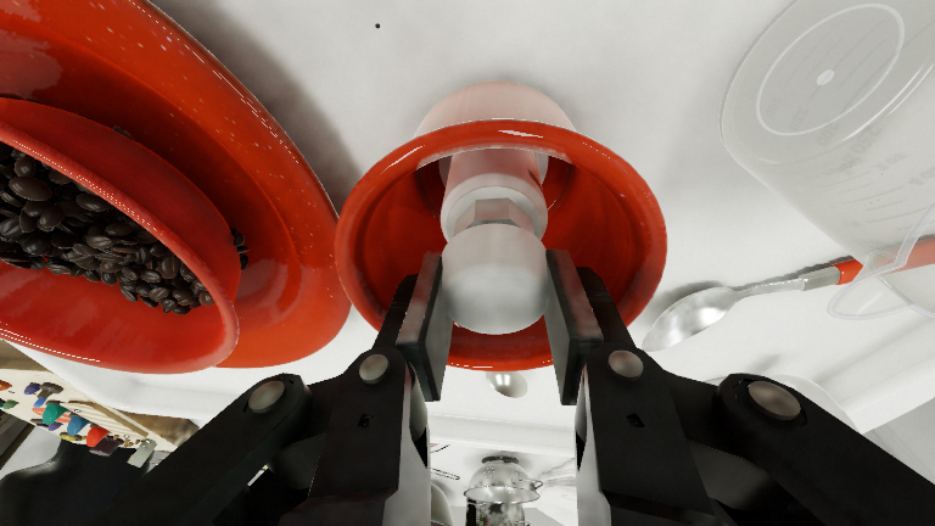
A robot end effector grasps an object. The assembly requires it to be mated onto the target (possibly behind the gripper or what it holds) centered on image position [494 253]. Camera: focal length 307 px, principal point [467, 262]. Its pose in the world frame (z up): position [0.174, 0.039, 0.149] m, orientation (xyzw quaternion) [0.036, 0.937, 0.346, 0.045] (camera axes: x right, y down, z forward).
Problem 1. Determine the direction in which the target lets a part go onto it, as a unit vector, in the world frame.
[0.00, 0.00, -1.00]
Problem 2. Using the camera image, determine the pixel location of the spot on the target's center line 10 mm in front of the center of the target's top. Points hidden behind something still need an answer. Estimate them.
[494, 276]
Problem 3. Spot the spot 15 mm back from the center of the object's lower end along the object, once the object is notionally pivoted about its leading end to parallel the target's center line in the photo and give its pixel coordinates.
[494, 301]
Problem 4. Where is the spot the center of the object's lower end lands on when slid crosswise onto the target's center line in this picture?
[494, 260]
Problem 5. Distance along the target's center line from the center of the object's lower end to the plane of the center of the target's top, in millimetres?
3.3 mm
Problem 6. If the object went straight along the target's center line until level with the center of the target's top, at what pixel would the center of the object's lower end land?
[493, 257]
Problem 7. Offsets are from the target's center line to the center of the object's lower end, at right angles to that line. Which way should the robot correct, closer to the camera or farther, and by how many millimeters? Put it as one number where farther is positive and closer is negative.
-1.5 mm
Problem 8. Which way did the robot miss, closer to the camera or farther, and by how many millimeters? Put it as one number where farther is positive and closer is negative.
+1.5 mm
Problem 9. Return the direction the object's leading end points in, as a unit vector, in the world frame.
[0.00, -0.11, -0.99]
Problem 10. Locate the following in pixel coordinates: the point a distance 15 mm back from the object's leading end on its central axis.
[494, 305]
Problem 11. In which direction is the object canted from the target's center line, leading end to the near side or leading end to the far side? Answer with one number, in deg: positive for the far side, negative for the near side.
-6
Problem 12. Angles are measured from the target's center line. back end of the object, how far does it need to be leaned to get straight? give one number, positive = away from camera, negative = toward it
-6°
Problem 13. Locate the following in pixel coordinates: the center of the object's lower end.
[493, 264]
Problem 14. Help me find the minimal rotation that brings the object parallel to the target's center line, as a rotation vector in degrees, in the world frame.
[6, 0, 0]
